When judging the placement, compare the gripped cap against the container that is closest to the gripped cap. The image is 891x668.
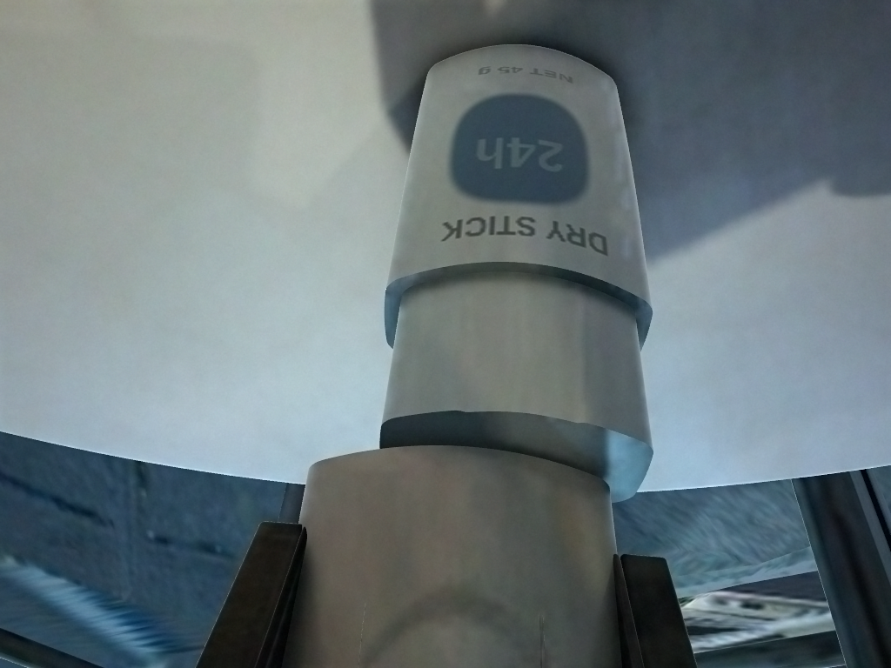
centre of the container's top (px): (511,463)
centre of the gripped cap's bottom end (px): (456,499)
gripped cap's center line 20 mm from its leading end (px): (449,631)
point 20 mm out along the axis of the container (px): (509,596)
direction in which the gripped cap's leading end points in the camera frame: [0.06, -0.74, 0.67]
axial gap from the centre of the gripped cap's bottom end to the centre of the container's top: 2.3 mm
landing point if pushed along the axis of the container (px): (457,486)
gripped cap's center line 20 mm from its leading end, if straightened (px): (446,631)
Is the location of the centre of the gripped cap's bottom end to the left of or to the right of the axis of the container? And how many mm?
left, 8.0 mm
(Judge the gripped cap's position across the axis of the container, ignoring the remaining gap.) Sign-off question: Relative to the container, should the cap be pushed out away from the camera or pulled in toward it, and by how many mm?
In toward the camera, 7.5 mm
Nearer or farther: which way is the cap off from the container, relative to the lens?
Farther
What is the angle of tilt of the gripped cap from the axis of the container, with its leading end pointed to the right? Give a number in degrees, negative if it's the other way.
-1
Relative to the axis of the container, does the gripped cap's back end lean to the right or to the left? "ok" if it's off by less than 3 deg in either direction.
ok
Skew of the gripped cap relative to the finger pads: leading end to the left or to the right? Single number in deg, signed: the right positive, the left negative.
-1
